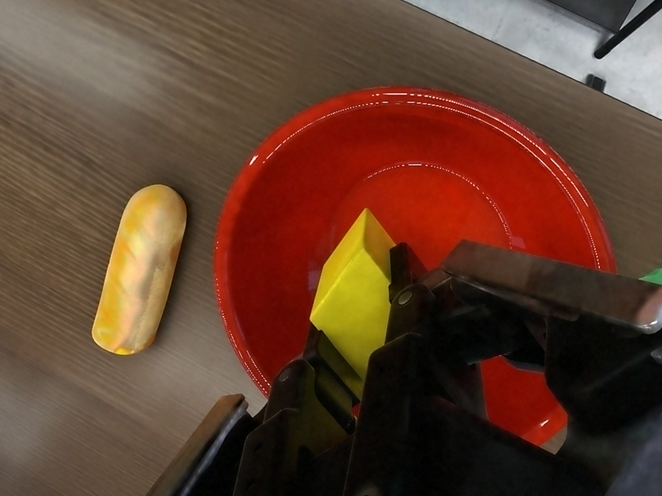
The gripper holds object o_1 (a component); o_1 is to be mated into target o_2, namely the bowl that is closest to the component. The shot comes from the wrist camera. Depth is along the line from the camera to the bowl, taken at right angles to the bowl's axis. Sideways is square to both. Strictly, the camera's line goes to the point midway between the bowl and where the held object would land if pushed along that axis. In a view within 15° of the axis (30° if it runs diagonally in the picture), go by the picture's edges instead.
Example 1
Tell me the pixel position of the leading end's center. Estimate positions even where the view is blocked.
(376, 276)
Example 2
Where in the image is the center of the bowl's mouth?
(397, 295)
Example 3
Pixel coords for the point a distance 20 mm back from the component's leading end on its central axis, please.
(375, 303)
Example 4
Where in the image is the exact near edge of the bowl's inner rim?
(488, 128)
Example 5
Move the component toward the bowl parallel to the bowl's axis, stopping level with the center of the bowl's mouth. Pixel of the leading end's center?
(380, 269)
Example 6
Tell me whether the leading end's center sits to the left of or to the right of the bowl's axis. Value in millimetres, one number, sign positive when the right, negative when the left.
-10.6
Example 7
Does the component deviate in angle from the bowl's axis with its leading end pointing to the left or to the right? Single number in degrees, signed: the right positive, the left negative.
-13
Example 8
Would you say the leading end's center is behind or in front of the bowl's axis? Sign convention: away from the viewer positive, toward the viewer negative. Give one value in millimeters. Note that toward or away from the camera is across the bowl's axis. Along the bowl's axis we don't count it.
-6.2
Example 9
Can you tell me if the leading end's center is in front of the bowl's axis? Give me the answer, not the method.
Yes
